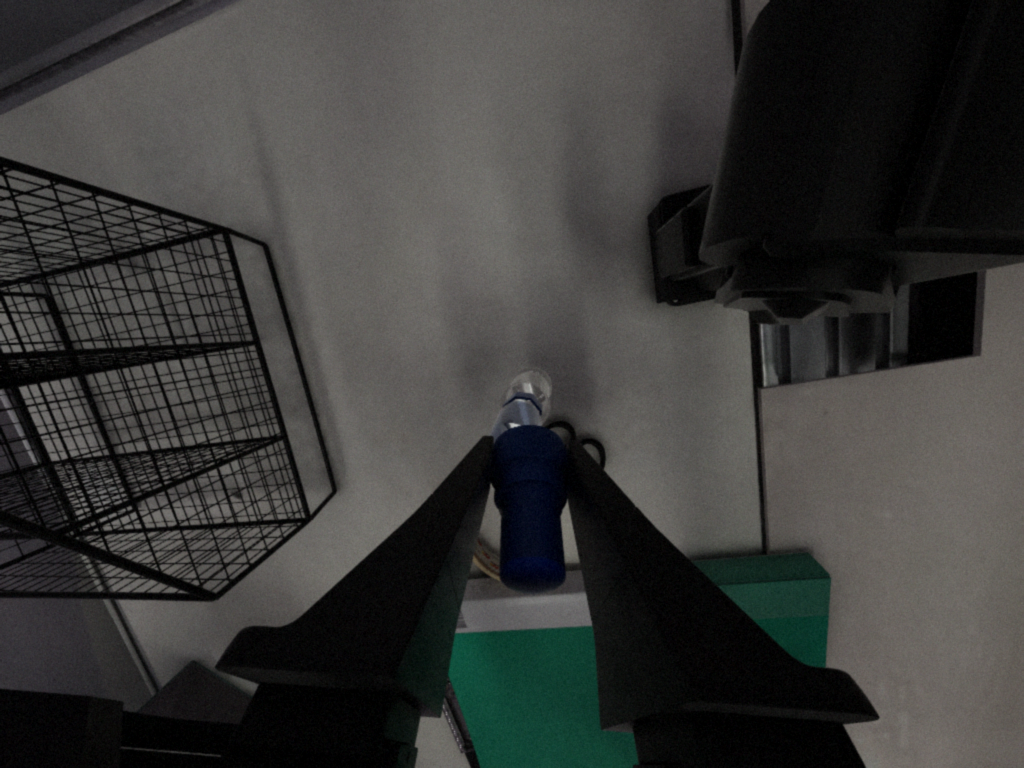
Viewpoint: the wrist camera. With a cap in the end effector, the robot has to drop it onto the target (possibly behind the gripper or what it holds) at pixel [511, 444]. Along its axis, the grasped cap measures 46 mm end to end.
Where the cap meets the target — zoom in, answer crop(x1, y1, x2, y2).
crop(370, 350, 660, 640)
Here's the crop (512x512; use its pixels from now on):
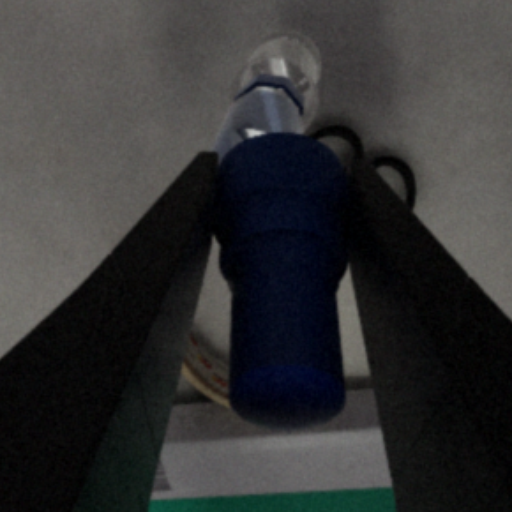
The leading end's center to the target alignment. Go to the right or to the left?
Left
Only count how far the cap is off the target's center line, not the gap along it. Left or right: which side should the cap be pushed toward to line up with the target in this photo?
left
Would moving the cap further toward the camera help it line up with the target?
No
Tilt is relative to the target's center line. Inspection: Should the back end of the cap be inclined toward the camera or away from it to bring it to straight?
The back end should be inclined 20.7° toward the camera.
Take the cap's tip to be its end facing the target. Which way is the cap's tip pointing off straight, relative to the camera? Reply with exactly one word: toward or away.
toward
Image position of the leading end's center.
(280, 179)
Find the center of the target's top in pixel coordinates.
(250, 167)
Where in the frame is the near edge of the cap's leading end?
(298, 132)
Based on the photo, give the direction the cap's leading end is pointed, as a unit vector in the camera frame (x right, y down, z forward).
[0.03, -0.56, 0.83]
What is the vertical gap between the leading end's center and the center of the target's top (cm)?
0.74 cm
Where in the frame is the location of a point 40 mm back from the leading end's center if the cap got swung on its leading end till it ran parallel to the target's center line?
(259, 295)
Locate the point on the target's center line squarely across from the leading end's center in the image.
(246, 180)
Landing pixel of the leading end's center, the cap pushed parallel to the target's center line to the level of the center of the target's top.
(282, 165)
